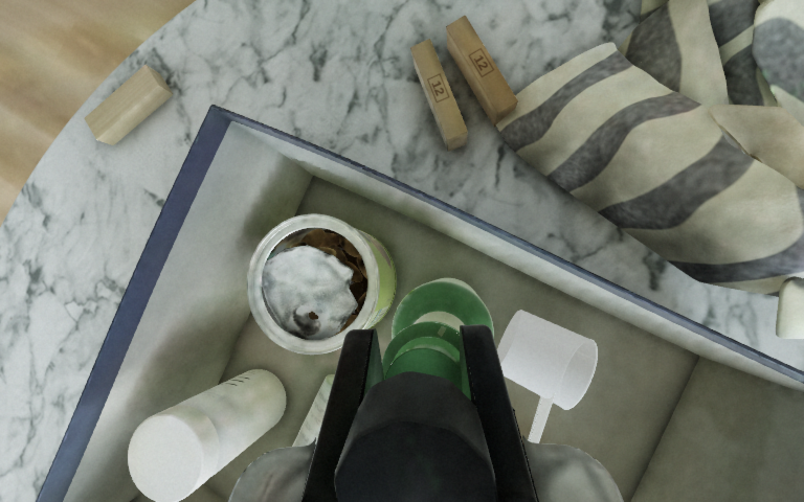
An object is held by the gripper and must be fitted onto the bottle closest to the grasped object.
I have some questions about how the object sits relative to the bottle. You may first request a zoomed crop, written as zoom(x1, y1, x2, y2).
zoom(340, 262, 580, 502)
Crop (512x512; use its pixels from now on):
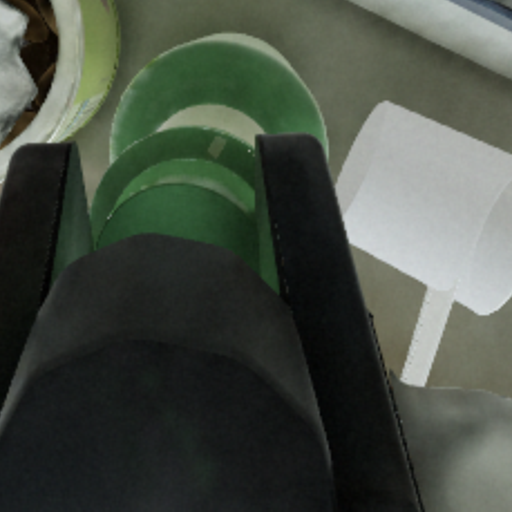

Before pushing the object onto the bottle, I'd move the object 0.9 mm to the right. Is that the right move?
No. That move goes the wrong way. Swing the object's rear end 7° to the left and 8° toward the viewer, pivoting on its leading end. Move the object 0.9 mm to the left. Then guide it straight on.
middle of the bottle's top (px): [179, 273]
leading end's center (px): [165, 360]
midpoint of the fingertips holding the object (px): [168, 197]
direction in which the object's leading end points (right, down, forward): [0.08, -0.11, 0.99]

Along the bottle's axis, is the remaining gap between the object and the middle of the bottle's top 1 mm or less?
no
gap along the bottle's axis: 22.0 mm
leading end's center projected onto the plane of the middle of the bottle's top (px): [189, 272]
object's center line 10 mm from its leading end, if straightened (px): [147, 425]
